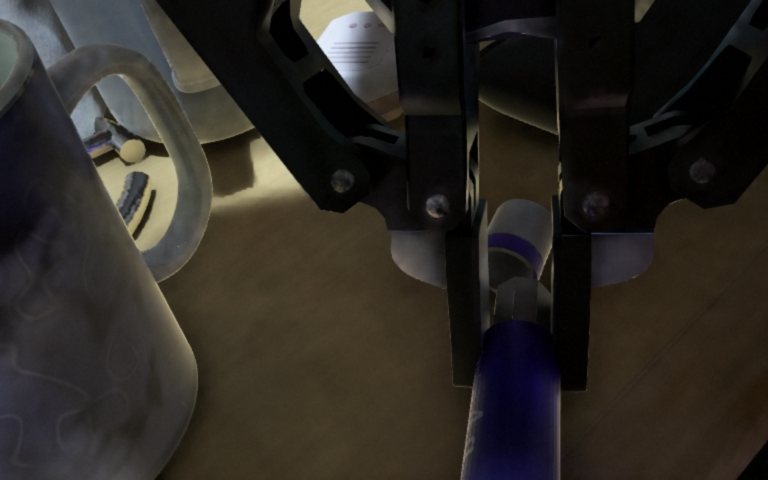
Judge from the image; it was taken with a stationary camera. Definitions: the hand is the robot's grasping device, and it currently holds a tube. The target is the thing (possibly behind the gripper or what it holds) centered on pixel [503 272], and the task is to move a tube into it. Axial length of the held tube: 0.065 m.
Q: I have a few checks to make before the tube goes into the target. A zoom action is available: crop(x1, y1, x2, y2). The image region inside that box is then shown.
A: crop(390, 190, 640, 440)
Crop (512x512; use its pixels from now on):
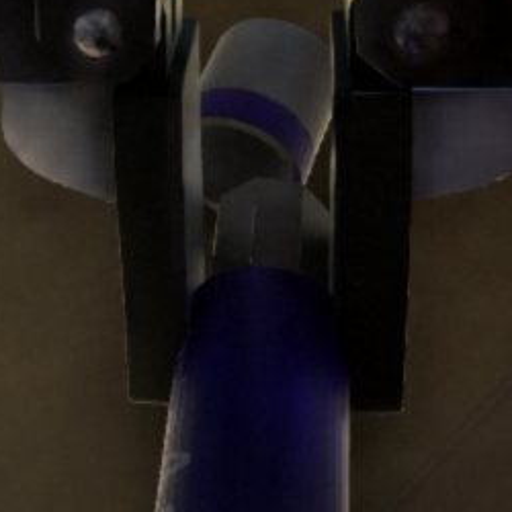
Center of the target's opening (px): (233, 169)
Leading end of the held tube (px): (271, 220)
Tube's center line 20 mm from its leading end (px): (262, 341)
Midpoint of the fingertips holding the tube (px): (266, 356)
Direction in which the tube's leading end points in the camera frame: [0.20, -0.58, 0.79]
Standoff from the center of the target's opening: 10.1 mm
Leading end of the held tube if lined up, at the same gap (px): (206, 226)
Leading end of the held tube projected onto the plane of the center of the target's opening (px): (296, 162)
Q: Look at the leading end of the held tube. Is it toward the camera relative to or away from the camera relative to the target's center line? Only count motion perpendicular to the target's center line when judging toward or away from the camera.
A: Toward
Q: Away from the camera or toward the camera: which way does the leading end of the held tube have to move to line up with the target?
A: Away
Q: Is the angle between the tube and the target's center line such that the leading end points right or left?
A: Left
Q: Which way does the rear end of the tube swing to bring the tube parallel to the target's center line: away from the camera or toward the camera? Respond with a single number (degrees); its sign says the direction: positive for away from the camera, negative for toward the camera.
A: +12
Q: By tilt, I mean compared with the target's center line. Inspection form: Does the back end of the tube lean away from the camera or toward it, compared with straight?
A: The back end leans 12° toward the camera.
